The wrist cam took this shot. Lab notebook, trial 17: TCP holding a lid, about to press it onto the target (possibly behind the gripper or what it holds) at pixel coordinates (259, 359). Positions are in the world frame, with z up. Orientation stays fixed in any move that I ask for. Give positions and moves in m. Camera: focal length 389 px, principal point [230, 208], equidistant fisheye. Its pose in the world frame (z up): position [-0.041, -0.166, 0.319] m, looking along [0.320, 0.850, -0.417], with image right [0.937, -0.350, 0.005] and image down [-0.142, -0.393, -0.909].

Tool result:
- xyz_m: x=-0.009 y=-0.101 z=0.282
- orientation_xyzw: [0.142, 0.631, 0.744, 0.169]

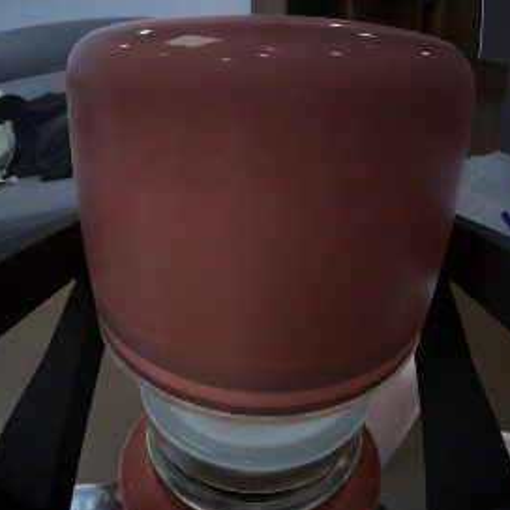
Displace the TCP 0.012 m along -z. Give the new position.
x=-0.009 y=-0.101 z=0.270
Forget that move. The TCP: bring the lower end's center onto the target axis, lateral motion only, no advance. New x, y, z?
x=-0.010 y=-0.105 z=0.282
